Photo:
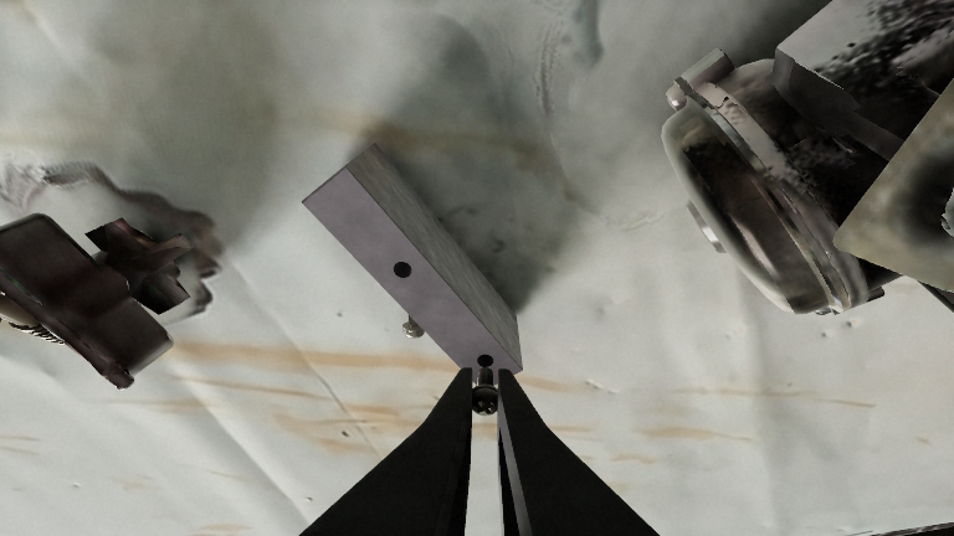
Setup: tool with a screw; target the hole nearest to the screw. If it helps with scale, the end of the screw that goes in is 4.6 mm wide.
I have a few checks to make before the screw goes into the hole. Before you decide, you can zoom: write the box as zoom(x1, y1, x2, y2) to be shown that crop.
zoom(440, 310, 570, 440)
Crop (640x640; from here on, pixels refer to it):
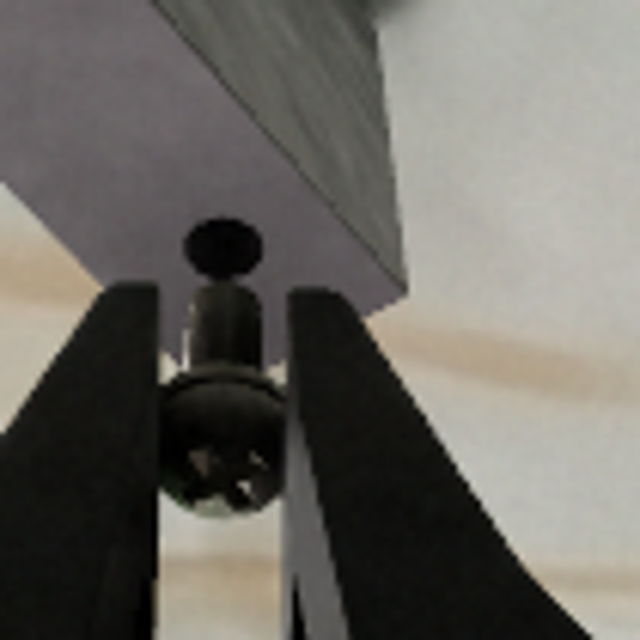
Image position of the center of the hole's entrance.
x=223, y=248
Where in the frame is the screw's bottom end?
x=224, y=306
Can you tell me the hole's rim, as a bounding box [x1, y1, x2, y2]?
[183, 216, 264, 279]
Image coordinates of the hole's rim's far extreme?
x=223, y=279
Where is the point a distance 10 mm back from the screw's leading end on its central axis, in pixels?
x=223, y=420
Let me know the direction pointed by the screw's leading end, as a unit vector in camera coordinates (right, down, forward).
[0.03, -0.43, 0.90]
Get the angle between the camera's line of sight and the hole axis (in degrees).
41°
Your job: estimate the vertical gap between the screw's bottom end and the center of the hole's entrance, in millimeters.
7 mm
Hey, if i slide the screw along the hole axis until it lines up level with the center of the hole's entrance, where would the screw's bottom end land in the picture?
x=224, y=227
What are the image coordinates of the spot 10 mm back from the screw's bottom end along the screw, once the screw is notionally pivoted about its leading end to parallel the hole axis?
x=224, y=425
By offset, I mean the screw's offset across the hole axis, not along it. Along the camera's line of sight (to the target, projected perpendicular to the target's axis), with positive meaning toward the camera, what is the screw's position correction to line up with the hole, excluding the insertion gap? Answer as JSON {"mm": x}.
{"mm": -2}
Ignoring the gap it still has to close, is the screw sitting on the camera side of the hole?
Yes
